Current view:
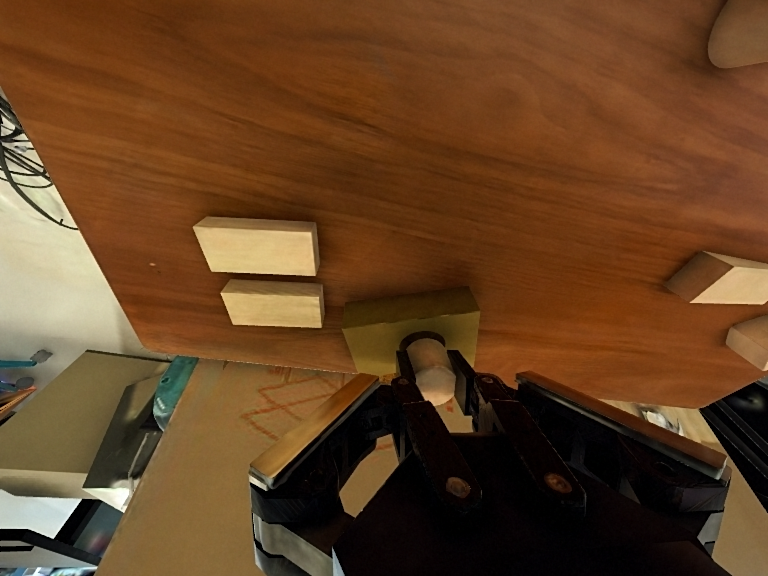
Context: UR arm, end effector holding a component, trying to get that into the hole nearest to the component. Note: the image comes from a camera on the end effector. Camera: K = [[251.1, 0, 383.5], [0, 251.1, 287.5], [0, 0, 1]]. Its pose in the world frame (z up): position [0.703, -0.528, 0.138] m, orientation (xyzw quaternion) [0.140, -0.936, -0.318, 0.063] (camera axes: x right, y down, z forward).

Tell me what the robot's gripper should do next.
Swing the component's tail end 3 deg left and 16 deg farther from the camera, pivoting on its leading end. Move the component 3.2 mm closer to the camera. Then slide it straight in.
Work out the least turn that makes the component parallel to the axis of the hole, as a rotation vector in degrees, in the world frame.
[-16, -5, 0]
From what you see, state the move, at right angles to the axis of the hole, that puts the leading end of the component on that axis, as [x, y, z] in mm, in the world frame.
[2.1, -2.5, 0.0]
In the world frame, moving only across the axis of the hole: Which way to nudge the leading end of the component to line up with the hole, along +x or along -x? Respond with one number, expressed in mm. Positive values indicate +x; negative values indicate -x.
+2.1
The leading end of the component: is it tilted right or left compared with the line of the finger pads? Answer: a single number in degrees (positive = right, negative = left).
0
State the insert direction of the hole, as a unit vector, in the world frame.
[0.00, 0.00, -1.00]
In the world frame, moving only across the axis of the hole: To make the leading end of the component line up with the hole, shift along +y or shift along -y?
-y
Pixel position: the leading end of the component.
(424, 356)
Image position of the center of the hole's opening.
(422, 346)
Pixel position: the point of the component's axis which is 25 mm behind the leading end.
(432, 382)
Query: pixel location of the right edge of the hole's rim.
(445, 342)
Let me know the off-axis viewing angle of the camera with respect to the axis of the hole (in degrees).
52 deg
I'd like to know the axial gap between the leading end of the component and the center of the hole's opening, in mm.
5.7 mm
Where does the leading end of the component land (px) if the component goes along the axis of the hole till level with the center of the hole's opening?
(423, 349)
